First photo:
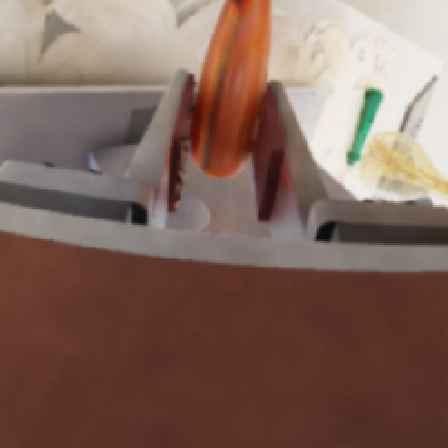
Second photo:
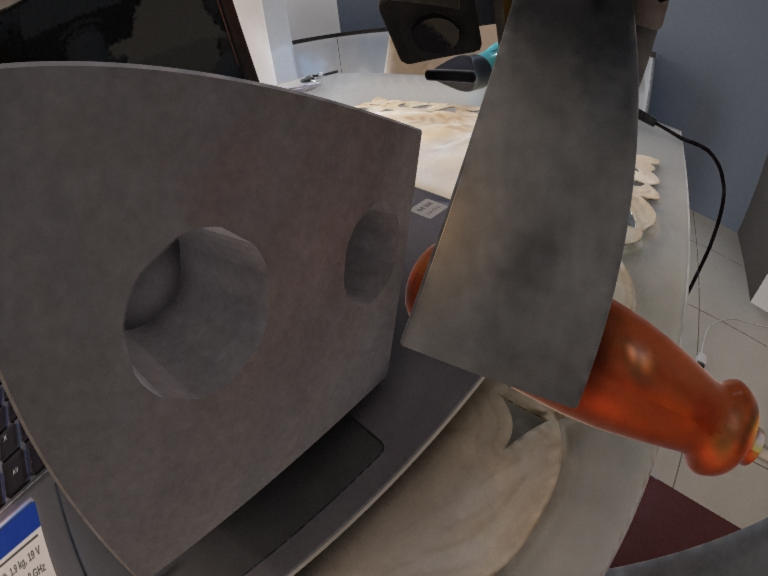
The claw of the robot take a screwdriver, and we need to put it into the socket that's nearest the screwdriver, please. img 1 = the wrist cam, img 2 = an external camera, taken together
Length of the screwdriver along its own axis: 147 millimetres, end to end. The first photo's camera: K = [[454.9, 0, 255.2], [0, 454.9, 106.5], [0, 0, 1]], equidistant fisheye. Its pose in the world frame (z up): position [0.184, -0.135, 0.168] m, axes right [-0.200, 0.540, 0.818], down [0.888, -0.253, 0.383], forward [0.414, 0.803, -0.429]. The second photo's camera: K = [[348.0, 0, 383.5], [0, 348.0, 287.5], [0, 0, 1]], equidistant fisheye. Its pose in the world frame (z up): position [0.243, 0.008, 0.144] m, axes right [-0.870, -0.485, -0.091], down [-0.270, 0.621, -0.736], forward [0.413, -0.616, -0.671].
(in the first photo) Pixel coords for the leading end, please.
[215, 173]
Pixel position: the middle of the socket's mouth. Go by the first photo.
[173, 212]
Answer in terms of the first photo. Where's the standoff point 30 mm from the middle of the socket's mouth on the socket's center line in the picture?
[184, 132]
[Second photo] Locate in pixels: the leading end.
[418, 273]
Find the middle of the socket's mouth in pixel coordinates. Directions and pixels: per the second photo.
[374, 255]
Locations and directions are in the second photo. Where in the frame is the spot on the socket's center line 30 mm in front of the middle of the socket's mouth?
[507, 292]
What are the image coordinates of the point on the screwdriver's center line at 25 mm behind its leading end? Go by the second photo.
[550, 338]
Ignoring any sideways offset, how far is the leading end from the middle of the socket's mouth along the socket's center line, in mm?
15 mm
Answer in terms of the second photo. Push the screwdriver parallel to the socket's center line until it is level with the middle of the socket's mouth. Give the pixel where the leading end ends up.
[346, 253]
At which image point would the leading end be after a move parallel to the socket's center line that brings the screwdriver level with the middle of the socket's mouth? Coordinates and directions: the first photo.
[208, 210]
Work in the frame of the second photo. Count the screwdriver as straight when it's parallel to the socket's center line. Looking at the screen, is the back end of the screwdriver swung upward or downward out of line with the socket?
downward
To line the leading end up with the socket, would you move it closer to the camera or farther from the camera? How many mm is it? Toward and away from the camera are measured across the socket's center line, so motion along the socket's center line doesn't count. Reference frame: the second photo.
12 mm farther
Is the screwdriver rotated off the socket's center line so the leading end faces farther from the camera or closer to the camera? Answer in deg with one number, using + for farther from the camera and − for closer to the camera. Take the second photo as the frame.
2
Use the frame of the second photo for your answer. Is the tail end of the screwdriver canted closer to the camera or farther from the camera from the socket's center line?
closer
